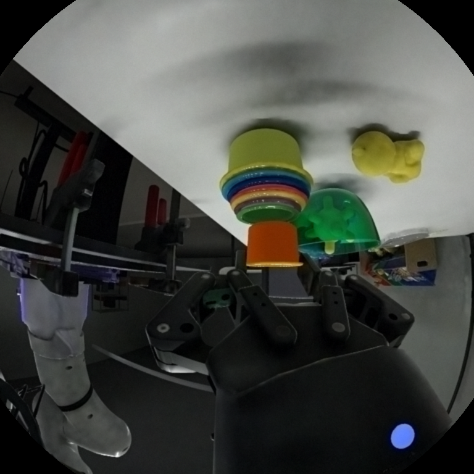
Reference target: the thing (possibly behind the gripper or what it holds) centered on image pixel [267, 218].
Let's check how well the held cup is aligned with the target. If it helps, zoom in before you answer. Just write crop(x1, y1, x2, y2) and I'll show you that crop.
crop(230, 190, 330, 290)
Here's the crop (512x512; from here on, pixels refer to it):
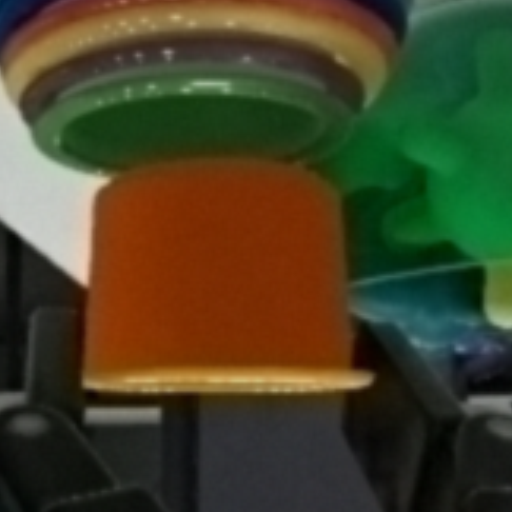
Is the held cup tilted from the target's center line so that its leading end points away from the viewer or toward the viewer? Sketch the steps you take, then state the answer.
If it were straight, the held cup would be seen about 75° from end-on
It's seen about 77° from end-on
Its back end leans 77 - 75 = 2° away from the viewer, so its leading end points toward the viewer
=> toward
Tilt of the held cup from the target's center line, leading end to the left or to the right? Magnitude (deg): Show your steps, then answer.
Leading end at (216, 186)
30 mm back along its center line: (217, 363)
If it were straight, that would be at (221, 363)
The difference has a component of 3.5 px to the left
At about 6.05 px/mm, that's 3.5 / 6.05 = 0.6 mm
Its back end leans asin(0.6 / 30) = 1° that way, so its leading end points to the right
=> right, 1°
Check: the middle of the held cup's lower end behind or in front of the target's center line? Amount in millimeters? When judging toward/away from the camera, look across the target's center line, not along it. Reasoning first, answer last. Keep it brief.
Leading end at (216, 186), target at (193, 143)
Gap along the axis ≈ 7.1 mm
Pushed straight in, it lands at (215, 146)
Its miss has a component of 3.5 px away from the viewer
Scale that way ≈ 1.78 px/mm
Offset = 3.5 / 1.78 = 2.0 mm
=> behind, 2.0 mm
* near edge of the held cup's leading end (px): (216, 155)
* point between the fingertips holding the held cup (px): (210, 359)
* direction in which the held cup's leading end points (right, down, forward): [0.02, -0.98, 0.18]
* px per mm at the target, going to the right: 5.9
